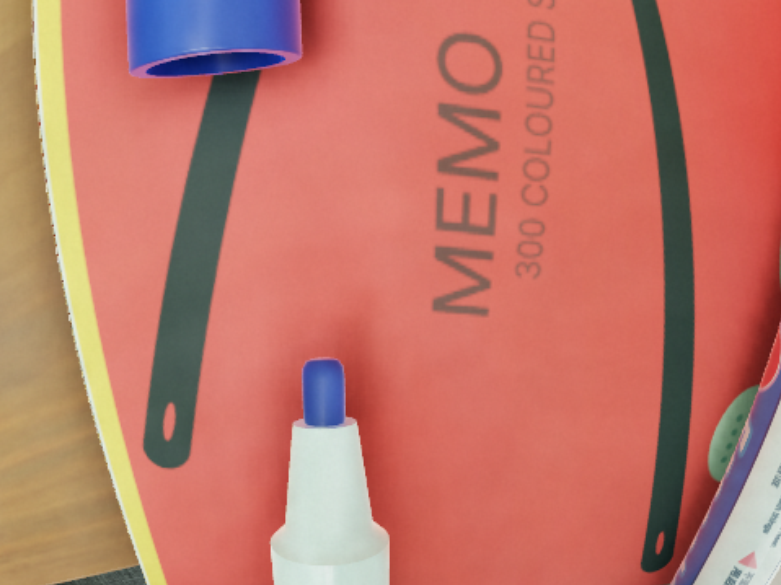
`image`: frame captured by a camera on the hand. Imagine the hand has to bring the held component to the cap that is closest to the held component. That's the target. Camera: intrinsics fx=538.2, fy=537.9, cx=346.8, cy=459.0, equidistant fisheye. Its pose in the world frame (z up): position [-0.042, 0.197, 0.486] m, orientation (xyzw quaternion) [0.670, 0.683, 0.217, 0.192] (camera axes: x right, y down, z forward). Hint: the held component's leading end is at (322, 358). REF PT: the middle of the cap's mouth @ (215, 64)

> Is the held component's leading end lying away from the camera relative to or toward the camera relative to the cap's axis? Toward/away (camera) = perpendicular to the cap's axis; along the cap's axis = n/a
toward

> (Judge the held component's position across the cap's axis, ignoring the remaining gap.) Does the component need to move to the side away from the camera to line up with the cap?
Yes

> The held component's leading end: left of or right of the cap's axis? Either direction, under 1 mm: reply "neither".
right

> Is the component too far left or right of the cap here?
right

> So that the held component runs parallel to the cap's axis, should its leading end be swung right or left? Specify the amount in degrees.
2° left

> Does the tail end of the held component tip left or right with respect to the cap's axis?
left

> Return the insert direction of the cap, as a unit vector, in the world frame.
[-1.00, -0.05, 0.01]

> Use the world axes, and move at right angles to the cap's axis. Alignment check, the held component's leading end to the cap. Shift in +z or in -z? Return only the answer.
-z

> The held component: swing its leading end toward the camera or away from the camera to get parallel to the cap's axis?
toward

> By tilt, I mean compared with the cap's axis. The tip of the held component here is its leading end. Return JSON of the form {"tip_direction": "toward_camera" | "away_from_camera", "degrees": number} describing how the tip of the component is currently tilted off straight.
{"tip_direction": "away_from_camera", "degrees": 18}

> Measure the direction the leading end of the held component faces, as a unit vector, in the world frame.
[-0.95, -0.04, -0.30]

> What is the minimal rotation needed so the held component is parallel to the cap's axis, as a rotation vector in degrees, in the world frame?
[-1, 18, 0]
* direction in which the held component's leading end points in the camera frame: [-0.03, -0.96, -0.28]
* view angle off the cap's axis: 81°
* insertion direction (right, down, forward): [-0.02, -0.83, -0.56]
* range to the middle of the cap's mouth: 5.2 cm
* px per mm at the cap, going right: 11.5
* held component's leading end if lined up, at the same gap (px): (238, 345)
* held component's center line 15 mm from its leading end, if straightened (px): (328, 488)
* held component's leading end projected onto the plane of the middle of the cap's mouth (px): (311, 49)
